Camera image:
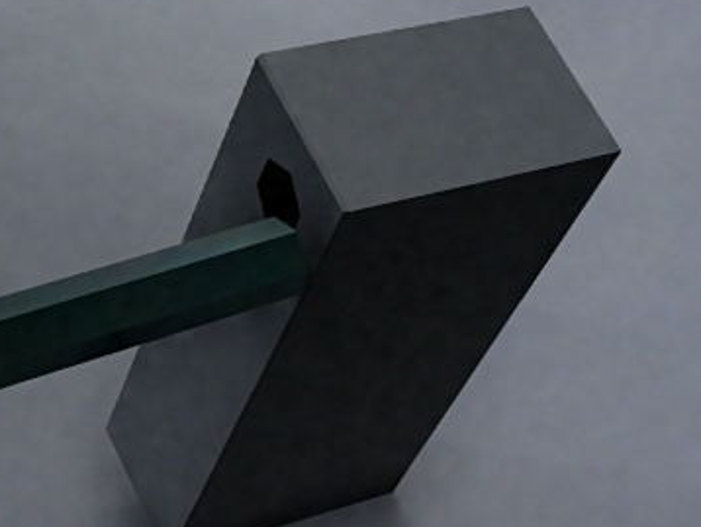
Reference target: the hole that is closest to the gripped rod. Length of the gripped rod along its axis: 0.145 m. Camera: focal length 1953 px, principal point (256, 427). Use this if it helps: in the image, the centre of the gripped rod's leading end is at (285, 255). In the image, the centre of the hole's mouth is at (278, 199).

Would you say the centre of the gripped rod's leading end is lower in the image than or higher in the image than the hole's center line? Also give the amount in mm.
lower, 5.6 mm
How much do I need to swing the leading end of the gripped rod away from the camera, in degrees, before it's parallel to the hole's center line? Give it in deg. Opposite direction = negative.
0.0
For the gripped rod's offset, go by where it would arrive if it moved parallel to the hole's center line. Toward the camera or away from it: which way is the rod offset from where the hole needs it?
Toward
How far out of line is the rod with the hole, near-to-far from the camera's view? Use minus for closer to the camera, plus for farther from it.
-4.5 mm
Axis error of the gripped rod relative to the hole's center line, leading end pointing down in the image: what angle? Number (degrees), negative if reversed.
-3.5
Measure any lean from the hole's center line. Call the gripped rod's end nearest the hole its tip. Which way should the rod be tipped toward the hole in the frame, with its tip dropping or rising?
dropping
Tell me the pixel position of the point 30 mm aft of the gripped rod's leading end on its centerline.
(8, 340)
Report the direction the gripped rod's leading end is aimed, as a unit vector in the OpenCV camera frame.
[0.85, -0.30, 0.44]
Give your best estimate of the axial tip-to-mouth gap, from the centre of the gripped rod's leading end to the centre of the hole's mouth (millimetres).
2.9 mm
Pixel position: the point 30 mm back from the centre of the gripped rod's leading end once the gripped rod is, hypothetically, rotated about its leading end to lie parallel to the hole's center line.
(3, 321)
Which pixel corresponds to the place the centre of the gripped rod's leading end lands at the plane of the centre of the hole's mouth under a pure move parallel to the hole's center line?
(311, 249)
